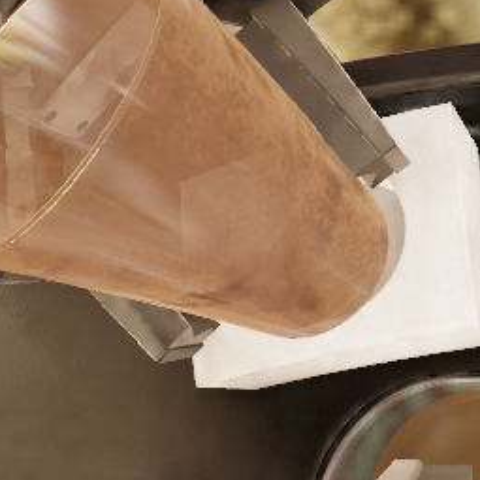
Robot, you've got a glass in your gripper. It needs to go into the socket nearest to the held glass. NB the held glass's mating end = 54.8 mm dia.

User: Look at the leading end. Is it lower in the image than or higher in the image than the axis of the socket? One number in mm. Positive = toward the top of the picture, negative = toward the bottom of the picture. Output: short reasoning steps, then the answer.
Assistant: Leading end at [313, 259], socket at [323, 239]
Gap along the axis ≈ 20.0 mm
Pushed straight in, it lands at [338, 271]
Its miss has a component of 34.1 px toward the bottom of the picture
Scale that way ≈ 2.88 px/mm
Offset = 34.1 / 2.88 = 11.8 mm
=> -11.8

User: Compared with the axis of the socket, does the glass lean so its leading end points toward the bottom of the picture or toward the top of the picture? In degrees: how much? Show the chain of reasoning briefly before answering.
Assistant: Leading end at [313, 259]
50 mm back along its center line: [215, 198]
If it were straight, that would be at [227, 220]
The difference has a component of 26.2 px toward the top of the picture
At about 3.84 px/mm, that's 26.2 / 3.84 = 6.8 mm
Its rear end leans asin(6.8 / 50) = 8° that way, so its leading end points toward the bottom of the picture
=> 8° down
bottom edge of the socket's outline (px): [322, 321]
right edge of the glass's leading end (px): [390, 247]
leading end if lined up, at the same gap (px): [297, 225]
